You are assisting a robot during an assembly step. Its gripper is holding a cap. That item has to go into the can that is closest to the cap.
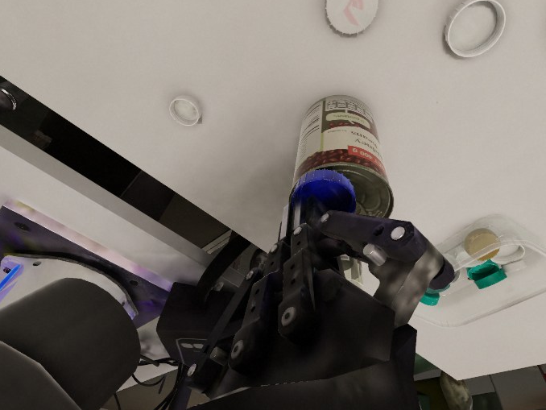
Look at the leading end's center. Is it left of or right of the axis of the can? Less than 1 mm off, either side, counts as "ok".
Left
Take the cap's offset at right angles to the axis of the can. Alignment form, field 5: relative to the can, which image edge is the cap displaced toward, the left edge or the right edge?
Left edge
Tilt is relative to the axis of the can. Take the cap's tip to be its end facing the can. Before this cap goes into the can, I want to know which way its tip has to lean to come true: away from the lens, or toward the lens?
Toward the lens
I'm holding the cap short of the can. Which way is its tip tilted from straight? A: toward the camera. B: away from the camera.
B
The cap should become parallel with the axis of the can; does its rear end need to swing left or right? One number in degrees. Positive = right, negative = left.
+2.0
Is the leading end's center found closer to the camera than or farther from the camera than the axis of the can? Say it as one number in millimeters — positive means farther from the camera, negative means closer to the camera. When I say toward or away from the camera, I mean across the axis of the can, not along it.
-23
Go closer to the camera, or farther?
Farther.
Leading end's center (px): (324, 193)
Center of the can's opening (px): (340, 206)
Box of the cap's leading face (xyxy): [294, 168, 354, 215]
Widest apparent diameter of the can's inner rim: 103 px
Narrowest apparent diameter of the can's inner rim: 74 px
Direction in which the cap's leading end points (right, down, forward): [0.10, -0.60, 0.79]
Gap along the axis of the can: 11 mm
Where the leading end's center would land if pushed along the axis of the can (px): (324, 182)
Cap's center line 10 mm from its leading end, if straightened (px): (324, 204)
